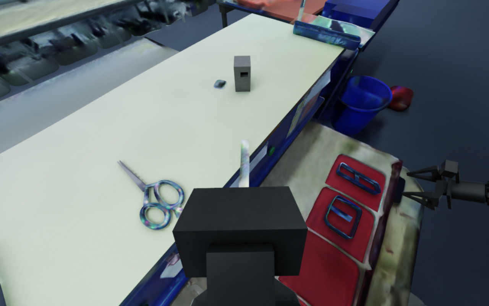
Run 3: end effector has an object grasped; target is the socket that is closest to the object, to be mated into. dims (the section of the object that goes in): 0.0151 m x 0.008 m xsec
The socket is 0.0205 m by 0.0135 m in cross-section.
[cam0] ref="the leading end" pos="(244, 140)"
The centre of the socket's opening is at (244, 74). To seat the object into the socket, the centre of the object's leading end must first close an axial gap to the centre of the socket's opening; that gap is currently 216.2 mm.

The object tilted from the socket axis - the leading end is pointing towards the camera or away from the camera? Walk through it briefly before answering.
If it were straight, the object would be seen about 54° from end-on
It's seen about 40° from end-on
Its tail end leans 54 - 40 = 14° towards the camera, so its leading end points away from the camera
Answer: away
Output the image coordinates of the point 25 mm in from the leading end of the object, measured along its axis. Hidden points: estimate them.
(244, 149)
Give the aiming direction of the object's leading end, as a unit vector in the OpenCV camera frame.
[-0.01, -0.71, 0.71]
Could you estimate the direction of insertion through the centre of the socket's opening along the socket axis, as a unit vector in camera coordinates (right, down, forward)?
[-0.01, -0.85, 0.52]
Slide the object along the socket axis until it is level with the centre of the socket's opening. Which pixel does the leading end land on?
(244, 76)
